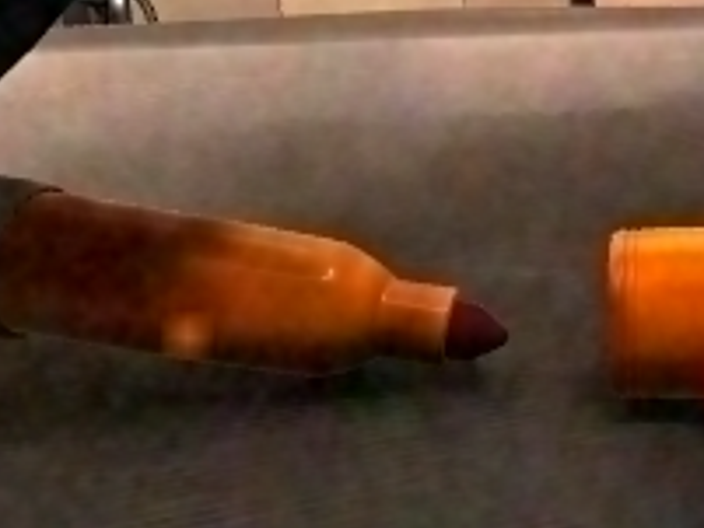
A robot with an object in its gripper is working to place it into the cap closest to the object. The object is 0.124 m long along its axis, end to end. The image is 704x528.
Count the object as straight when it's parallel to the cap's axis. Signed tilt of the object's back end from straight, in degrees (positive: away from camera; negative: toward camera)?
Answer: -5°
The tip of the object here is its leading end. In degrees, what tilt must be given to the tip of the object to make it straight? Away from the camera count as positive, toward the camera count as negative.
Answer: -5°
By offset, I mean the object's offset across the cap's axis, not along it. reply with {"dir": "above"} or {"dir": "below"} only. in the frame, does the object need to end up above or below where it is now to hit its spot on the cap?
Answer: {"dir": "above"}
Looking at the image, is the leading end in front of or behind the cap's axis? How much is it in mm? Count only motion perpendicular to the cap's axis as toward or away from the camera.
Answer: Can't tell exactly from this view: somewhere between 4 mm in front and 10 mm behind. A closer look or another angle would help.
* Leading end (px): x=508, y=337
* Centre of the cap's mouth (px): x=614, y=313
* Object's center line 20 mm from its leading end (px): x=257, y=297
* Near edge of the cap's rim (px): x=608, y=312
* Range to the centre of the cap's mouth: 7.9 cm
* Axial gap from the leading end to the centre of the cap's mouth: 9 mm
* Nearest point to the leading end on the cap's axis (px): x=501, y=314
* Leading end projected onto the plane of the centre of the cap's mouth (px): x=617, y=336
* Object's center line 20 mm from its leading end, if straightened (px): x=260, y=341
